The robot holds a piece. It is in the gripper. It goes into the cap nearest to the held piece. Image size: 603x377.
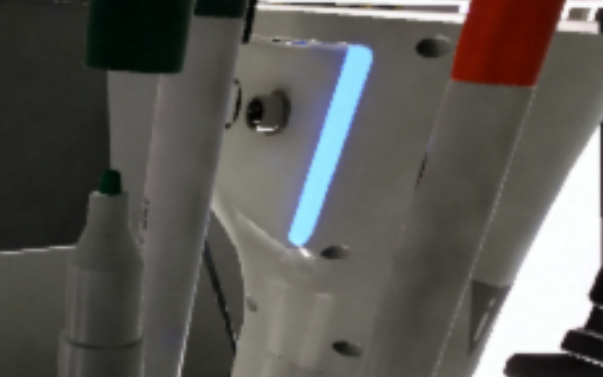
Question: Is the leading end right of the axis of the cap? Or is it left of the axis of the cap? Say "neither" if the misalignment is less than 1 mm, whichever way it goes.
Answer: left

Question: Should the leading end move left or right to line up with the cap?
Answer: right

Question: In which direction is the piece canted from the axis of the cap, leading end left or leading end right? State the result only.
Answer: left

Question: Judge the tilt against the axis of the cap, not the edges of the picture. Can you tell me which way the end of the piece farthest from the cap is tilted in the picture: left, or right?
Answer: Right
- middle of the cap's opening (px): [132, 69]
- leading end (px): [111, 169]
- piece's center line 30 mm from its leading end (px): [103, 333]
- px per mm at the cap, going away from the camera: 0.3
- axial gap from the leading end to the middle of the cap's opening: 16 mm
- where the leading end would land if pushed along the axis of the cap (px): [122, 67]
